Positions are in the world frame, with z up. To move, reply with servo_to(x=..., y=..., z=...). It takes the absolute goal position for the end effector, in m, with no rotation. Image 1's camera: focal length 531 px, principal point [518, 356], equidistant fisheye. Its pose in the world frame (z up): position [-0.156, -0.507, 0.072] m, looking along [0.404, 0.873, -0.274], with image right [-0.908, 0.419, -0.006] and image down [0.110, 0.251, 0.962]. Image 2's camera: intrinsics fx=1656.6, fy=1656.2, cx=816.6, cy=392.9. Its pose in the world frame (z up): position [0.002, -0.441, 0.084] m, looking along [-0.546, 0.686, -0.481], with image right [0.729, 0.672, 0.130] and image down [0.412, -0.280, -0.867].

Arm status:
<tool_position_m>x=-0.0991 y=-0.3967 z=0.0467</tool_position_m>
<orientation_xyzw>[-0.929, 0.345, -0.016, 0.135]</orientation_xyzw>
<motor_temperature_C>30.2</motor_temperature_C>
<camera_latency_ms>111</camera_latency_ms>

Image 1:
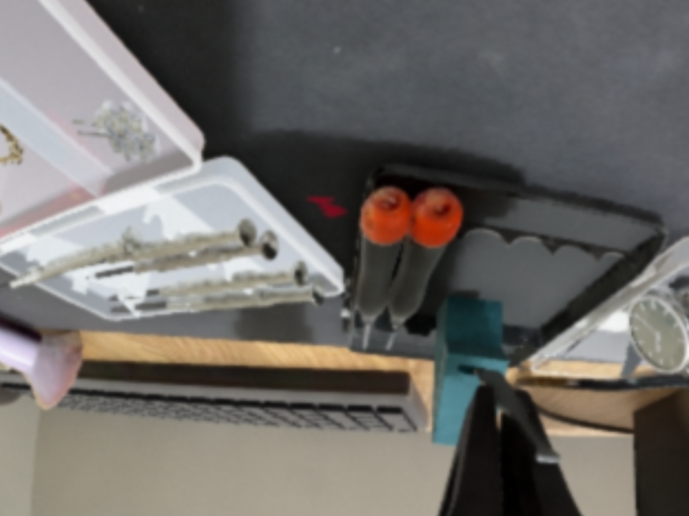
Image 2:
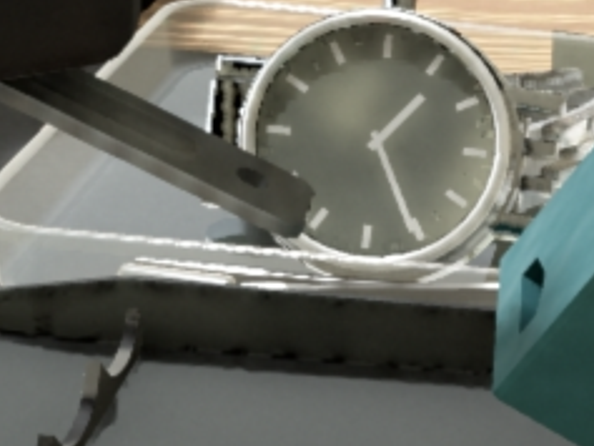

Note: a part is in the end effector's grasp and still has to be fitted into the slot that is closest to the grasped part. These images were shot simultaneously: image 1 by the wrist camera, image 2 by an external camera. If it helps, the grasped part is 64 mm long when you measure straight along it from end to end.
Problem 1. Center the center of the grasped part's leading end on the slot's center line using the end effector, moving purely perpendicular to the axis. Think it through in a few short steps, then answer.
Now at x=-0.0991 y=-0.3967 z=0.0467
Move by x=0.0037 y=0.0006 z=0.0042
x: -0.0991 + 0.0037 = -0.0954
y: -0.3967 + 0.0006 = -0.3961
z: 0.0467 + 0.0042 = 0.0509
Final answer: servo_to(x=-0.0954, y=-0.3961, z=0.0509)

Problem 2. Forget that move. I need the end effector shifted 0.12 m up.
servo_to(x=-0.0991, y=-0.3967, z=0.1667)
